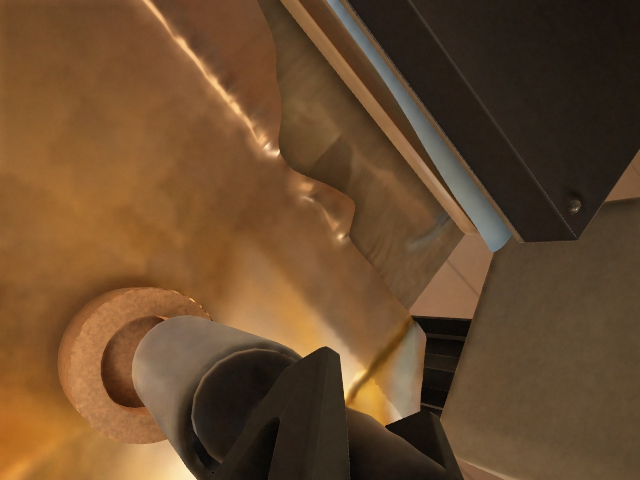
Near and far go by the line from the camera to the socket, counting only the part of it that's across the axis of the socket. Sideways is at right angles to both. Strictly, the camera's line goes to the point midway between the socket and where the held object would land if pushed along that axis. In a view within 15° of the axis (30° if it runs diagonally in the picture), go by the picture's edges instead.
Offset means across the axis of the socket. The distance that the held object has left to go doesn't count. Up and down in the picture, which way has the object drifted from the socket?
Up

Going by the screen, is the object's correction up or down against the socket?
The correction is down on the screen.

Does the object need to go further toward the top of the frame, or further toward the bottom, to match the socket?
Further toward the bottom

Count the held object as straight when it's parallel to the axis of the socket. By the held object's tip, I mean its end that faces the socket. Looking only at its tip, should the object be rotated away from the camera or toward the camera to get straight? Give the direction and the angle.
Toward the camera, 3.4°

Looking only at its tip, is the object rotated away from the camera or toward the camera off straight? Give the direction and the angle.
Away from the camera, 3.4°

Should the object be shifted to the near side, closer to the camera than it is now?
Yes

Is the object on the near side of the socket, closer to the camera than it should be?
No

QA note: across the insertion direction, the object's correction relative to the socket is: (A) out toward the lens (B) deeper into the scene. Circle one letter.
A

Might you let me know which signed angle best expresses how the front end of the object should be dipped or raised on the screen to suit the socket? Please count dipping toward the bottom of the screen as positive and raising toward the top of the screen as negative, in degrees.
+4.8°

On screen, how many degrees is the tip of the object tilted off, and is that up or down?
4.8°, up
